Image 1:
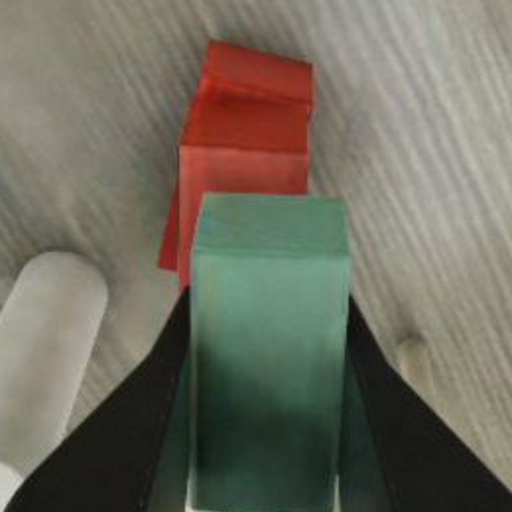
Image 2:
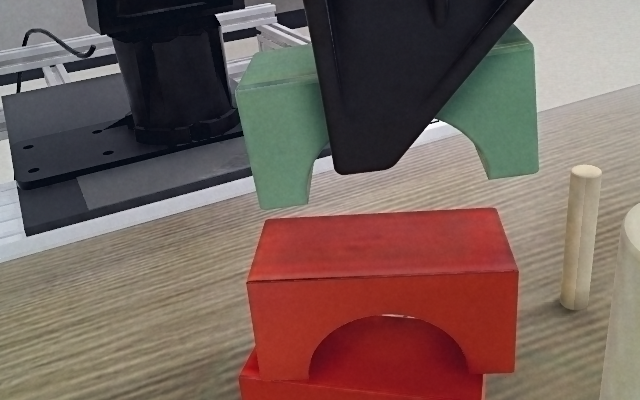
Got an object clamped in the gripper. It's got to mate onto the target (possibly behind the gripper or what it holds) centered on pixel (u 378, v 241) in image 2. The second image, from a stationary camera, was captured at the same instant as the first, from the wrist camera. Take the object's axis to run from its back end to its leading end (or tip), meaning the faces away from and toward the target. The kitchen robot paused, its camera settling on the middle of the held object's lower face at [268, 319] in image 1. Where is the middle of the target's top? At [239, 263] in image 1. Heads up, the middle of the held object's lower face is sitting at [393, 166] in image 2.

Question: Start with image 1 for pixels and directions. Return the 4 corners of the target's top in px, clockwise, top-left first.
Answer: [175, 144], [310, 150], [297, 370], [176, 363]

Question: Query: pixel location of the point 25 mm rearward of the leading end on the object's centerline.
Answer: [265, 382]

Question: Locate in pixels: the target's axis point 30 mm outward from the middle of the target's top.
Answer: [231, 338]

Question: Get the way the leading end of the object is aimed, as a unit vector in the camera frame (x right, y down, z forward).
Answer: [0.09, -0.34, 0.94]

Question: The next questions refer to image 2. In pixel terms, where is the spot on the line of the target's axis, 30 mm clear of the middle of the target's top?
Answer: [372, 122]

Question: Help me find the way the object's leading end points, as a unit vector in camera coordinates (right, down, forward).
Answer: [0.17, 0.88, 0.43]

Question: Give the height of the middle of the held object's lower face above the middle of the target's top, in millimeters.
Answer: 16.0 mm

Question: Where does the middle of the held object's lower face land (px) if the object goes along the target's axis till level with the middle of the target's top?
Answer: [396, 225]

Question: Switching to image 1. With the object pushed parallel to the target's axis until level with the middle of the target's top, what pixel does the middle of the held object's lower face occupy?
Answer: [270, 280]

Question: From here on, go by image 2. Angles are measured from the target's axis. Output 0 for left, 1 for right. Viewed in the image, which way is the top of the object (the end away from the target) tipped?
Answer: 0

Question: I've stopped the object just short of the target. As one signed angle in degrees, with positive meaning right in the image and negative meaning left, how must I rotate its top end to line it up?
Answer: 5°

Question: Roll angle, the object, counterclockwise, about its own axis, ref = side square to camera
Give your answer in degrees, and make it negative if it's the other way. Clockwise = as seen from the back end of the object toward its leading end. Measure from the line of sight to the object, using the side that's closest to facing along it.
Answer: 0

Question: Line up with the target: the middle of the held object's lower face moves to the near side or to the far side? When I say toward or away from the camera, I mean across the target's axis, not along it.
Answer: near side

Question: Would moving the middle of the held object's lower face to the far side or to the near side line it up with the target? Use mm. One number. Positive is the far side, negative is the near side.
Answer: -7.5

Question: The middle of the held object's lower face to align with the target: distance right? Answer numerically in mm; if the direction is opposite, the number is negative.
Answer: -4.3

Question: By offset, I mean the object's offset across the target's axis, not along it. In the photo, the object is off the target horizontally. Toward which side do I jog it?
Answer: The left side

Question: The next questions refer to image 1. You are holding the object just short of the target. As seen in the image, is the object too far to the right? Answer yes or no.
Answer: Yes

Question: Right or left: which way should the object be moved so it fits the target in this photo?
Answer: left
